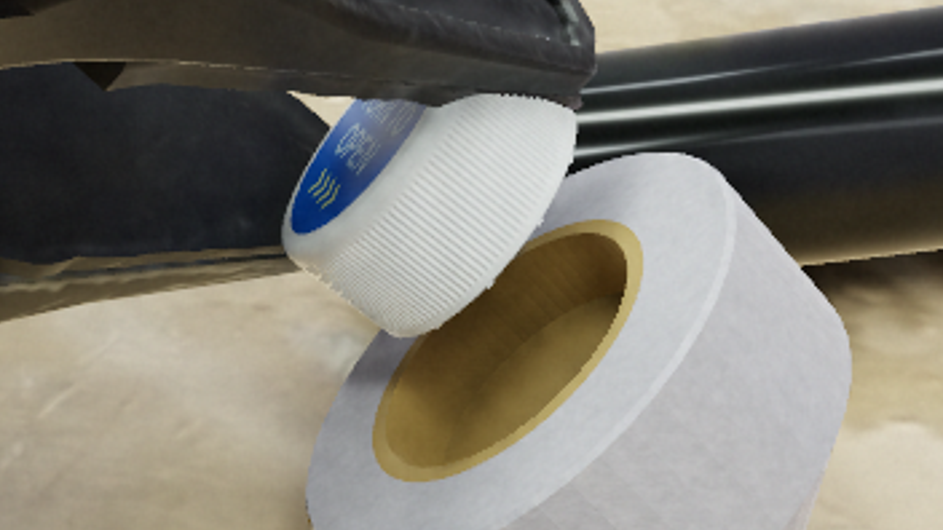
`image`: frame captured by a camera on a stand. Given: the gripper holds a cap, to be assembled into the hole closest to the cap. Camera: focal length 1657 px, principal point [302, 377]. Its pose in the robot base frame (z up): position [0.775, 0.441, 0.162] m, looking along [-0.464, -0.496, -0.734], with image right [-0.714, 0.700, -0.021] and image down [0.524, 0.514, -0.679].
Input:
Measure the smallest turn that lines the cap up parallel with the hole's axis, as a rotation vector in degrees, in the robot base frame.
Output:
[-6, -6, -3]

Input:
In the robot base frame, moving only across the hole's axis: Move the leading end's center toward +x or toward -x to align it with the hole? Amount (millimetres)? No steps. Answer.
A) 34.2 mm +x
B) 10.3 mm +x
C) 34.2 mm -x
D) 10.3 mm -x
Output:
B

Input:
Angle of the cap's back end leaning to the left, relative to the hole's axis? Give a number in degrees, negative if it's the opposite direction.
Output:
+8

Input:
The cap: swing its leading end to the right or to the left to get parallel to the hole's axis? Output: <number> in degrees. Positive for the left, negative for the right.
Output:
+8

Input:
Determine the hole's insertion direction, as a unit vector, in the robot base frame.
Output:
[-0.32, 0.61, -0.72]

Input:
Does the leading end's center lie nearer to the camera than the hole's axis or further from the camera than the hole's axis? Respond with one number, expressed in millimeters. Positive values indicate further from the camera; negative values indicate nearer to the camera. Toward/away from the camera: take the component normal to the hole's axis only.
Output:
+9.2

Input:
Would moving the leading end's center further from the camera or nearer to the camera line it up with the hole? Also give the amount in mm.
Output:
nearer, 9.2 mm

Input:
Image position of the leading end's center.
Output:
[477, 220]

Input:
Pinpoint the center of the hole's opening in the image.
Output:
[501, 347]

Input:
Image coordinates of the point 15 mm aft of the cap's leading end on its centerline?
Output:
[368, 136]

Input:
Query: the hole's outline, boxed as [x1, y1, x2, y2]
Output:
[386, 232, 627, 467]

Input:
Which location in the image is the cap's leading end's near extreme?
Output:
[516, 258]

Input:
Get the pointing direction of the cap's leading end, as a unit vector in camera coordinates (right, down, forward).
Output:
[0.78, 0.54, 0.32]

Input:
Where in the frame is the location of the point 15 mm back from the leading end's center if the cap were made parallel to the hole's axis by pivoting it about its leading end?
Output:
[384, 121]

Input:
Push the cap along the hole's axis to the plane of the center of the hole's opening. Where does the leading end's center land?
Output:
[526, 271]
